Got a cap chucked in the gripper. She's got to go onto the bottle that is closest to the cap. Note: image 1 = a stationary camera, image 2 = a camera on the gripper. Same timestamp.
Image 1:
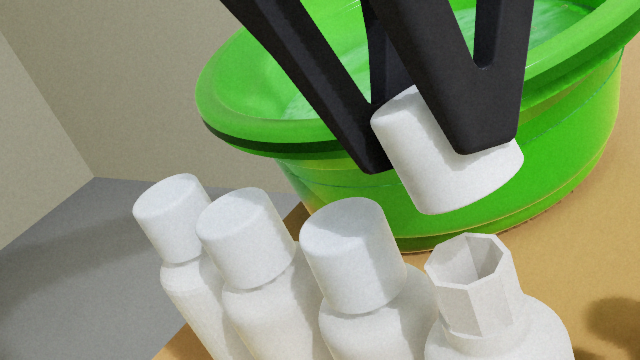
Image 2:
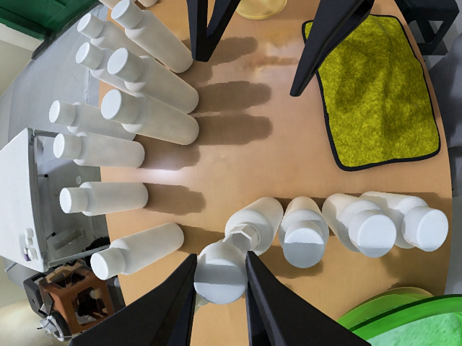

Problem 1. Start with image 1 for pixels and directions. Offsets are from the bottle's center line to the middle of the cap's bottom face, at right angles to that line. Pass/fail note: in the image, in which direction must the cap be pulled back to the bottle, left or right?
Left
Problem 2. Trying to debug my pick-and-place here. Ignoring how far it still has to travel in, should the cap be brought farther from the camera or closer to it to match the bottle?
Closer
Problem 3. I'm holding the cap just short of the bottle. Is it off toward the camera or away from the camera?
It's off away from the camera.
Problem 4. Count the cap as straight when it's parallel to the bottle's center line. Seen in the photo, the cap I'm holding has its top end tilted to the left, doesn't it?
Yes
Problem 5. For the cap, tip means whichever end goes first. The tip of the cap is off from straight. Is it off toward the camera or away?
toward
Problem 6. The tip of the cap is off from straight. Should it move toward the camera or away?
away
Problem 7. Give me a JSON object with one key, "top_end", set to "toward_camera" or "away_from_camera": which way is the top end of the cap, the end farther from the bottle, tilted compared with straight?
{"top_end": "away_from_camera"}
